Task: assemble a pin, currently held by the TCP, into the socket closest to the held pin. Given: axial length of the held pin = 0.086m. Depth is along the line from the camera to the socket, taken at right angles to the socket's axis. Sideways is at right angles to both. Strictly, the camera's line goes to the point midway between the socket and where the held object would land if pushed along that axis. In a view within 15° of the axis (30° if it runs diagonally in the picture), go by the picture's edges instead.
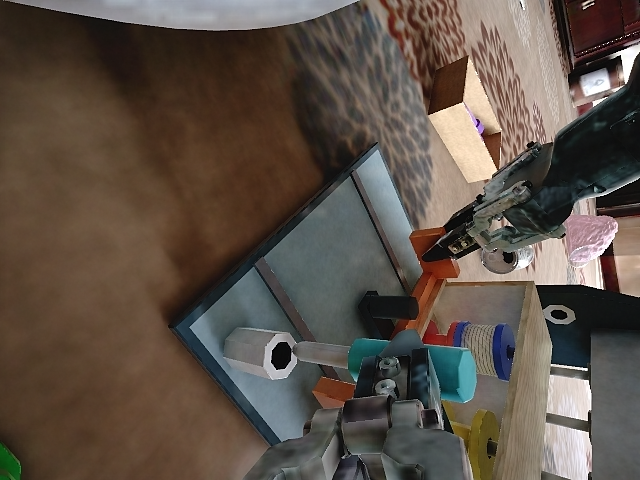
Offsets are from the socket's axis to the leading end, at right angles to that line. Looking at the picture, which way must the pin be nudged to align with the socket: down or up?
Down
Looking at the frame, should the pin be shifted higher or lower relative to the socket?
Lower
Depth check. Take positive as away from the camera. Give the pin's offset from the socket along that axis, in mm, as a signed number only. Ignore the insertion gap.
+6.1
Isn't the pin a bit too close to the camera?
No
